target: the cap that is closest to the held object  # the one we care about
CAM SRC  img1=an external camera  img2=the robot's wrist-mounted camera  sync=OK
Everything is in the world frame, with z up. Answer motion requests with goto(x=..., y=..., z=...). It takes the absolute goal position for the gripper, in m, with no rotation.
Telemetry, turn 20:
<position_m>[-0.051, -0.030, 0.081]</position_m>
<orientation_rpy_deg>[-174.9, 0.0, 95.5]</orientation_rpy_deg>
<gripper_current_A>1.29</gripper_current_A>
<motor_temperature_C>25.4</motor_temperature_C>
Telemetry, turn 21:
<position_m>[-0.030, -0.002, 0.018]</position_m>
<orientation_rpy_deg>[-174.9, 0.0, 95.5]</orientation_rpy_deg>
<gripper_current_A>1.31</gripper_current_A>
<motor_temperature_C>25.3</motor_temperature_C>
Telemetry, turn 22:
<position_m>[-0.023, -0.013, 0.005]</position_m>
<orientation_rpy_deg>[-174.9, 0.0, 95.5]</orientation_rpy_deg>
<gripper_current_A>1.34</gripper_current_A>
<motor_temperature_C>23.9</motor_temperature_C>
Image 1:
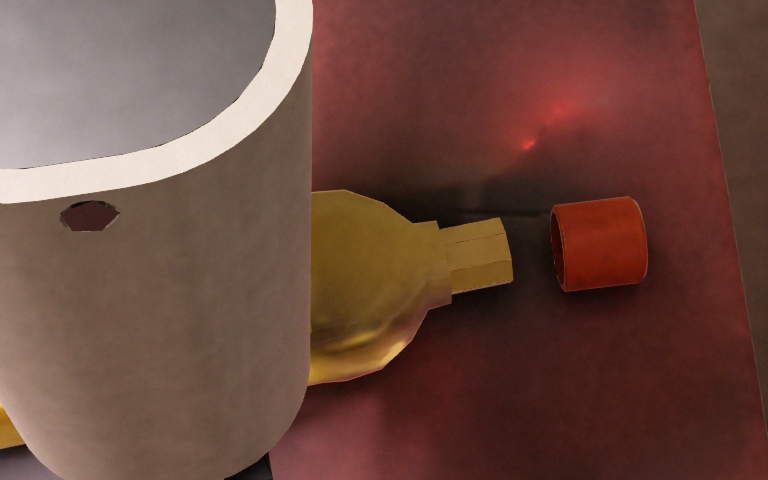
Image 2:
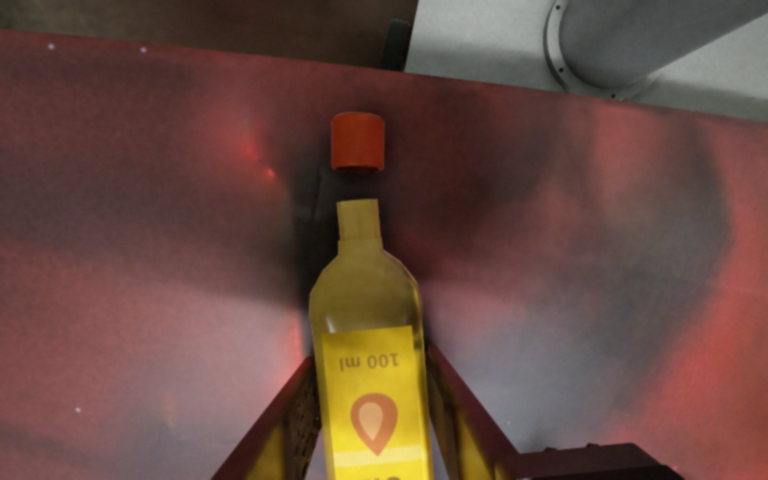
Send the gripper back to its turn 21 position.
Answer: goto(x=-0.030, y=-0.002, z=0.018)
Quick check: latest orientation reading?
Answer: [-174.9, 0.0, 95.5]
